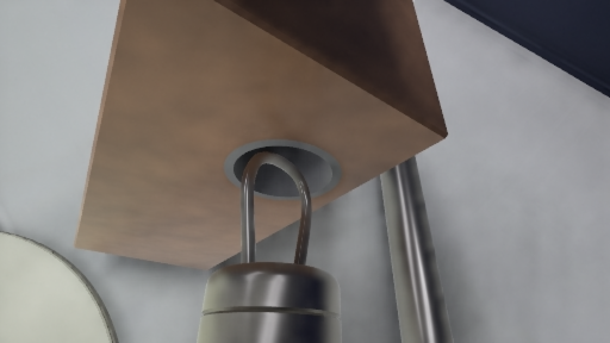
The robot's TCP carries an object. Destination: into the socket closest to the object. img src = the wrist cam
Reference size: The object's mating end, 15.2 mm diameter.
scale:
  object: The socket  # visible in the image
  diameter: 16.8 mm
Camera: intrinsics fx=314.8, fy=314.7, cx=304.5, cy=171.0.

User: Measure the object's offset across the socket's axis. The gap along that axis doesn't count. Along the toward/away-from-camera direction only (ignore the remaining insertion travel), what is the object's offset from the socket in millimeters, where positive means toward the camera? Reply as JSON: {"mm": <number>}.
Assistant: {"mm": 8.4}
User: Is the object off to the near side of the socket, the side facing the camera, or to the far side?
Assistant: near
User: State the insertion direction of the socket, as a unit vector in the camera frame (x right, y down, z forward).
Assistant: [0.03, -0.85, 0.52]
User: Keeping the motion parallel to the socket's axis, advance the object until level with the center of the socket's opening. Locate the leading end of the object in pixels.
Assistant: (283, 146)
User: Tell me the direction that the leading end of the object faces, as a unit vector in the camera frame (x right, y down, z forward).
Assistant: [0.02, -0.86, 0.50]
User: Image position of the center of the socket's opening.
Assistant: (283, 174)
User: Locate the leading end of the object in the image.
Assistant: (282, 158)
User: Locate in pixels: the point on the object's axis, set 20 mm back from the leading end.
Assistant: (272, 307)
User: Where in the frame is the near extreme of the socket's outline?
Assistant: (285, 146)
